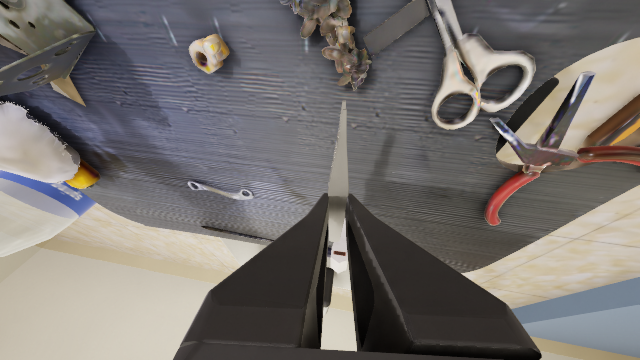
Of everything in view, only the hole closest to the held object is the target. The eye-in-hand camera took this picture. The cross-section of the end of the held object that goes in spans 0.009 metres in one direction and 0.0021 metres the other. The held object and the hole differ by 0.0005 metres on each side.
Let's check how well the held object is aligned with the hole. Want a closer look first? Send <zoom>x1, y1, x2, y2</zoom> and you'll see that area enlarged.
<zoom>290, 200, 390, 300</zoom>
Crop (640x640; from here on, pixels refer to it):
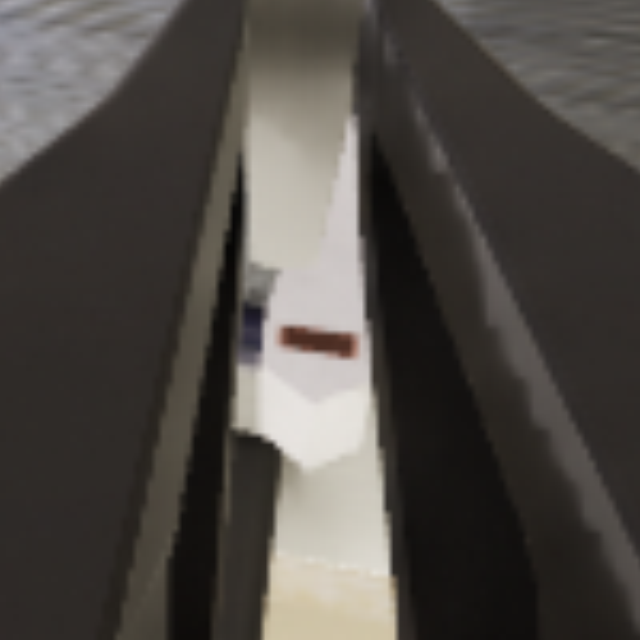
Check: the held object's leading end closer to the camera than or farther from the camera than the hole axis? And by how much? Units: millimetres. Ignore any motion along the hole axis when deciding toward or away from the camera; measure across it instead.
closer, 3.0 mm
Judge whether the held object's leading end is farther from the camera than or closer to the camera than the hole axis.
closer
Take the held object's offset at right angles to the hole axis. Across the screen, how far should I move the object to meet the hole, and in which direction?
5.1 mm to the right
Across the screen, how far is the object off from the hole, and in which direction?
5.1 mm to the left
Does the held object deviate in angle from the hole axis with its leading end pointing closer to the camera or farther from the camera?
farther
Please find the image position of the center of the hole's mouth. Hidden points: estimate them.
(318, 341)
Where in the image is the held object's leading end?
(285, 260)
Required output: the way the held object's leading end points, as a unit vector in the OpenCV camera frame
[0.03, 0.62, 0.78]
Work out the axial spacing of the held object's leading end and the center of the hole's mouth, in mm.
29.9 mm
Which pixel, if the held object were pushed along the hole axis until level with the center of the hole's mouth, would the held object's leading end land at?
(281, 358)
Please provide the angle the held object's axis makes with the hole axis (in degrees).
5 degrees
